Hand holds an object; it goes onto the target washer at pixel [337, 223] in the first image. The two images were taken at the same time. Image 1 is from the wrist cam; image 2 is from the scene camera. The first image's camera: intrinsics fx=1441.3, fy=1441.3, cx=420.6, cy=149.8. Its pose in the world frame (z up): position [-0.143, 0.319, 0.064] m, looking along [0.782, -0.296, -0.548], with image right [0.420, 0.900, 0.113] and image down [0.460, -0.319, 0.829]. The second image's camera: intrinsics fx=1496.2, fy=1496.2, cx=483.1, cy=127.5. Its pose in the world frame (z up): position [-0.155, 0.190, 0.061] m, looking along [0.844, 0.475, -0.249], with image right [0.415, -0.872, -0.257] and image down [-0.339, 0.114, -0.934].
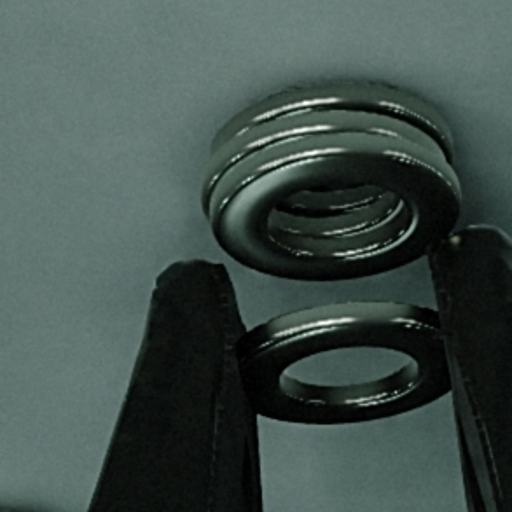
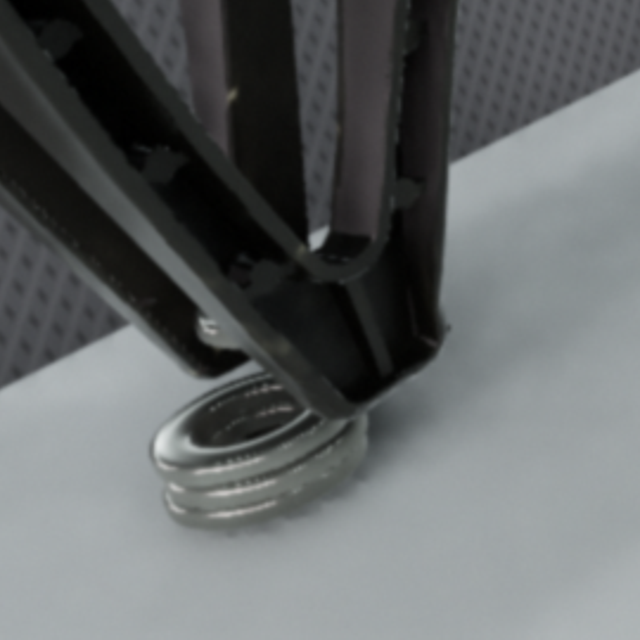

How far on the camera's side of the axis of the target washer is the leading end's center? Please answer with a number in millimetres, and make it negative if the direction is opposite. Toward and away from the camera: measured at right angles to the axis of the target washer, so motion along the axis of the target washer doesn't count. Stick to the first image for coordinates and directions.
-8.1
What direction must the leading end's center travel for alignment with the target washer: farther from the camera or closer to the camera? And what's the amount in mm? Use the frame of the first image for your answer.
closer, 8.1 mm
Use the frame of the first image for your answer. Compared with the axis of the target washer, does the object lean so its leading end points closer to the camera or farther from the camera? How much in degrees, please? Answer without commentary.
closer, 1 degree
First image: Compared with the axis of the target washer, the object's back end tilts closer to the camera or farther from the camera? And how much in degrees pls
farther, 1 degree
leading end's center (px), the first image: (347,356)
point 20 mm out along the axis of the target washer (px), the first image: (360,467)
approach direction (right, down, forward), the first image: [-0.11, -0.83, 0.55]
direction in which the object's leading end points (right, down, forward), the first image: [-0.11, -0.84, 0.53]
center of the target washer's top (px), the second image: (249,412)
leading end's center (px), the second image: (298,303)
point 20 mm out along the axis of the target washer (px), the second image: (183,214)
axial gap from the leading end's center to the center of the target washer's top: 7.5 mm
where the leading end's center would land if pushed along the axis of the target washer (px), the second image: (321,373)
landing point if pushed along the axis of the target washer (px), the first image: (339,274)
